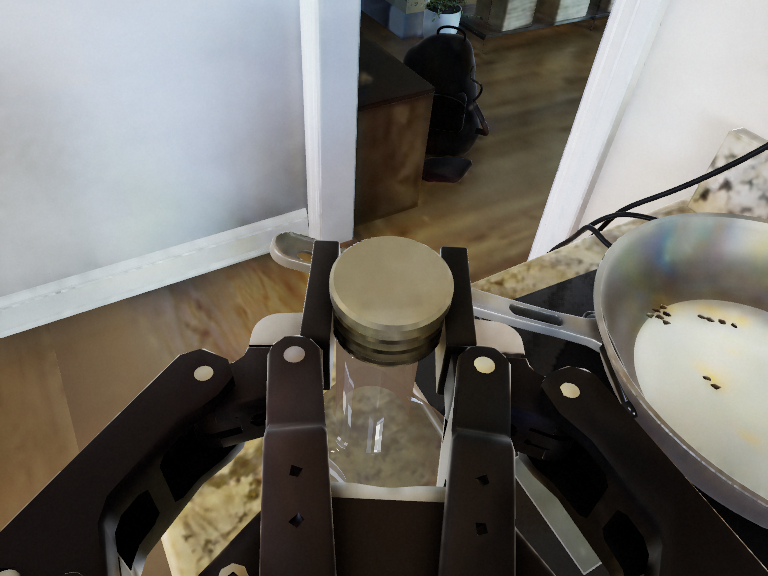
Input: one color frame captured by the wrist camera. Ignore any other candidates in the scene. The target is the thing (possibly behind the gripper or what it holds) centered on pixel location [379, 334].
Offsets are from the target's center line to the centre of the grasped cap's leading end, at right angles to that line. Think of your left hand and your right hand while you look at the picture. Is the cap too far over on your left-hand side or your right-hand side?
It's too far over on the right-hand side.
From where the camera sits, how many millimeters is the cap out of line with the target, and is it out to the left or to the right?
2 mm, to the right
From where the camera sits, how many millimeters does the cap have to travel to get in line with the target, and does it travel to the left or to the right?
2 mm, to the left
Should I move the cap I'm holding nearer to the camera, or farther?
I should move it farther.
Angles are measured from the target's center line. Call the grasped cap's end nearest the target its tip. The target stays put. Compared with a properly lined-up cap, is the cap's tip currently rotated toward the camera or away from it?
The tip is rotated 5° away from the camera.
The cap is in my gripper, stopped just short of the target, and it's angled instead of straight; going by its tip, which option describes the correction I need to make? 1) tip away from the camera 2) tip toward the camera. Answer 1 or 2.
2
